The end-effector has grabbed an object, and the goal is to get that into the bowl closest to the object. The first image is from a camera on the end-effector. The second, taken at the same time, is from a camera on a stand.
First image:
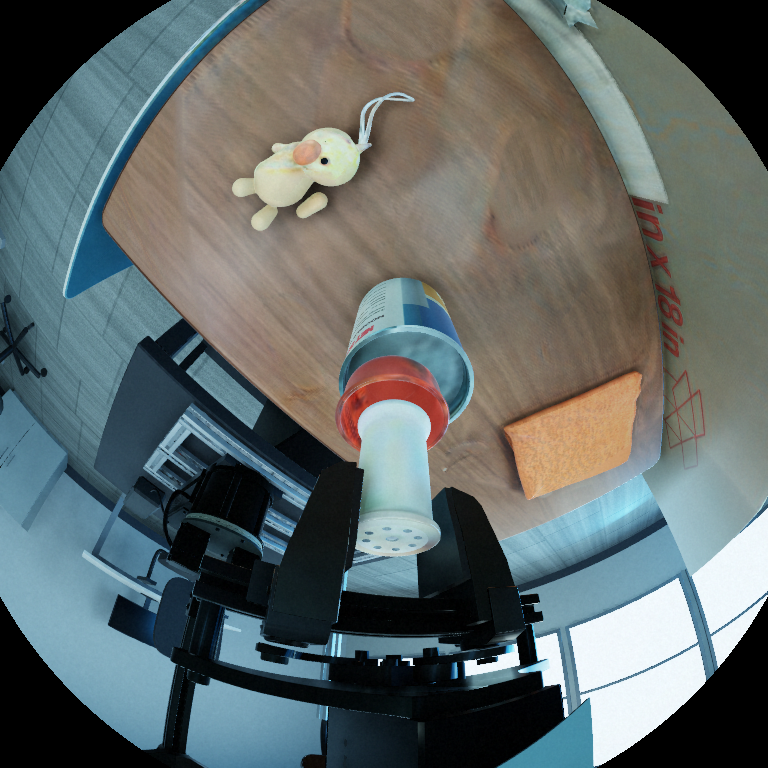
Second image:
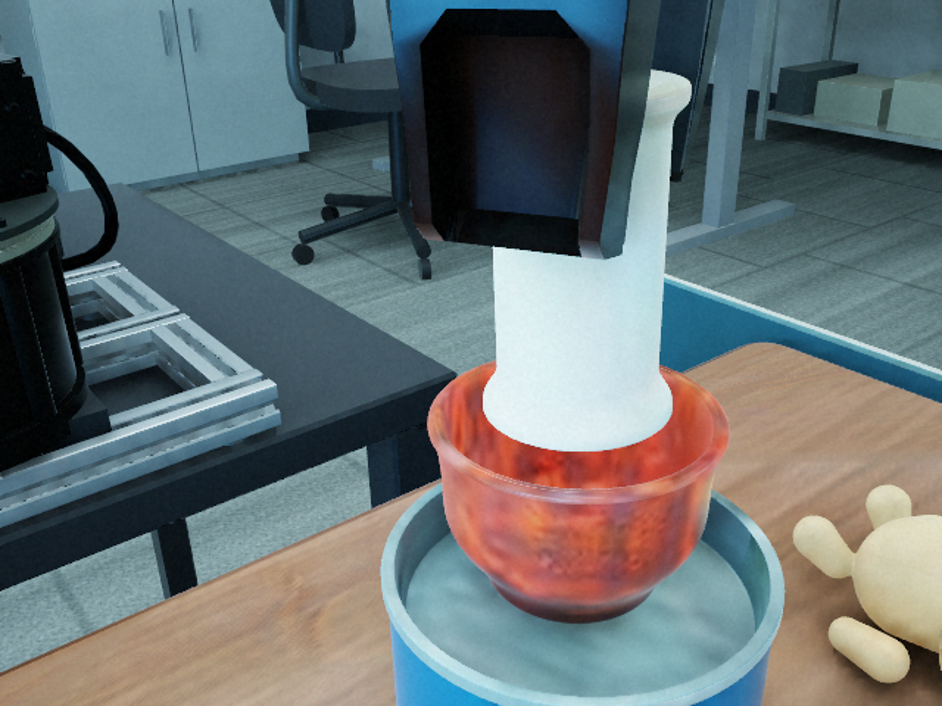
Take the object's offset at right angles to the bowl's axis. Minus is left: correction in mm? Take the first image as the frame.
-0.8 mm

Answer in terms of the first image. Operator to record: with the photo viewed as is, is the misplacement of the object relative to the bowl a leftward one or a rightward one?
Rightward

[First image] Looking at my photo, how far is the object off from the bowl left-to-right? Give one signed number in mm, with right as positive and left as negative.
+0.8 mm
